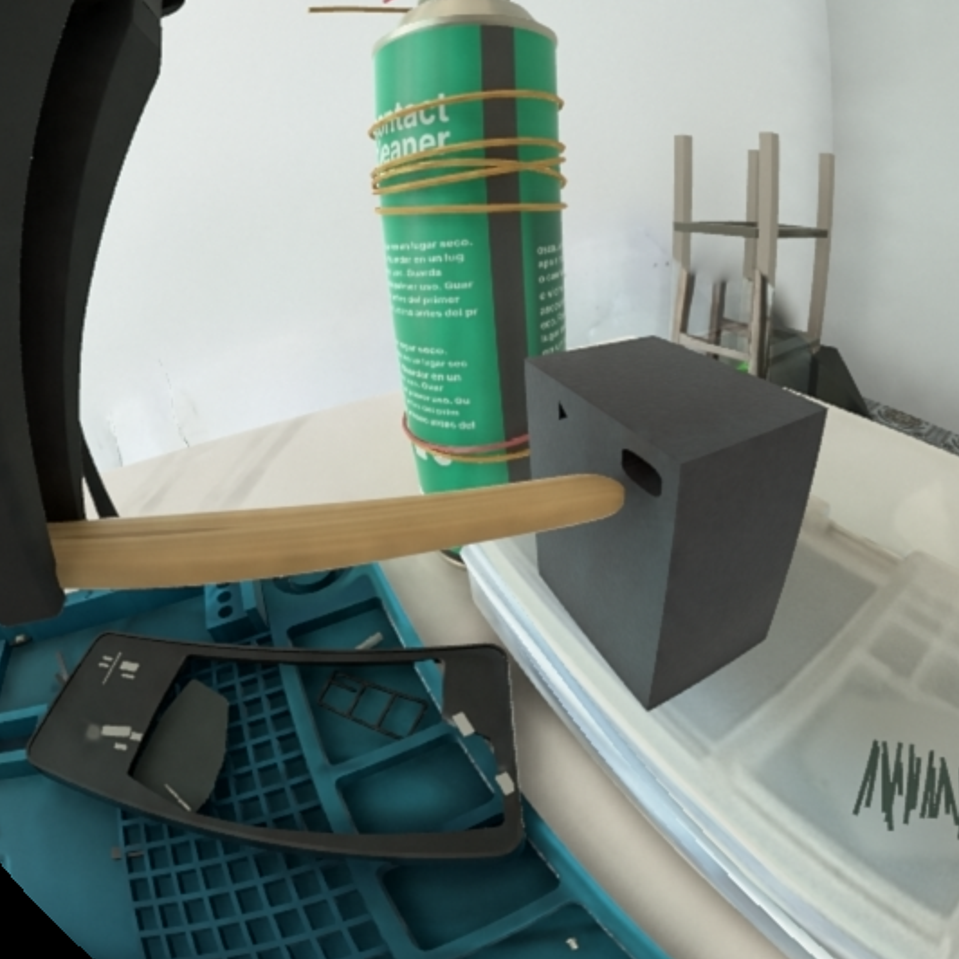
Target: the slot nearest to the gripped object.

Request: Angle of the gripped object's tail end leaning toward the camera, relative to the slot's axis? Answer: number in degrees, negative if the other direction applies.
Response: +4
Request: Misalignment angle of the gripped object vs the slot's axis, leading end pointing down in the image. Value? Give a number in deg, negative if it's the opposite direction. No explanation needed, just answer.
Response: +7
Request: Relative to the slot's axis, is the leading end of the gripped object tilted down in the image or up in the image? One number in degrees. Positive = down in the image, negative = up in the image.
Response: +7
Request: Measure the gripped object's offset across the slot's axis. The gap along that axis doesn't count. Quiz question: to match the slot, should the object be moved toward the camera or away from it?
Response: Toward it
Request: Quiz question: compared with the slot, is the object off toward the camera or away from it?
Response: Away from it
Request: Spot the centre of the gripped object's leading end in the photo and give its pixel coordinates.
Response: (619, 490)
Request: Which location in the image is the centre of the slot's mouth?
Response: (640, 472)
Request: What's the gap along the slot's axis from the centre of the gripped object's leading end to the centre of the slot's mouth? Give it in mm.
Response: 3.1 mm
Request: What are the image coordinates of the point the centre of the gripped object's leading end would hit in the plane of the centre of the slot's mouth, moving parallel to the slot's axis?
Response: (635, 484)
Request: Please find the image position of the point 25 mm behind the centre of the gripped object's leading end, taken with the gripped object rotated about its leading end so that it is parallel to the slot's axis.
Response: (476, 536)
